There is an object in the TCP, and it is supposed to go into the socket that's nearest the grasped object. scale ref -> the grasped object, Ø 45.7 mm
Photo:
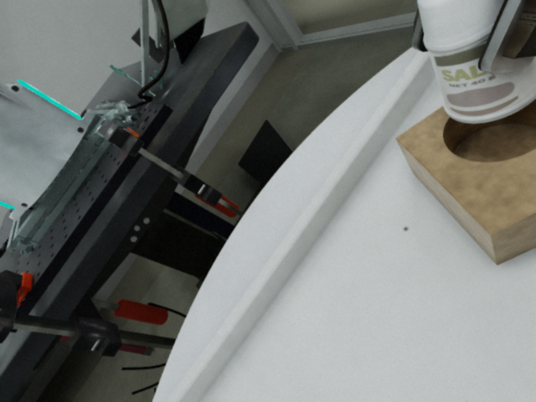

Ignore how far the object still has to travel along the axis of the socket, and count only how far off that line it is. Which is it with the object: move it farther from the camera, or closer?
Move it closer to the camera, 15 mm.
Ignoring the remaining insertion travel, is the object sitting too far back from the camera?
Yes.
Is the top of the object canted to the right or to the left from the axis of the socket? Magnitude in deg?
6° left
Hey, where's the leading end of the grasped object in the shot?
[491, 89]
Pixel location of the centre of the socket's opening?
[494, 124]
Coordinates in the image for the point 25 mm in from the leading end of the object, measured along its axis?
[480, 55]
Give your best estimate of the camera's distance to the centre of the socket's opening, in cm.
20.6 cm
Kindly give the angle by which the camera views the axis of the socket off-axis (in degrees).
40
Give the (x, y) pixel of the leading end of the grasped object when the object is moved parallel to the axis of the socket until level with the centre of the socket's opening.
[493, 105]
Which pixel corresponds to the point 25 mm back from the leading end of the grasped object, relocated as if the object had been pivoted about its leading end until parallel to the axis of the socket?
[487, 52]
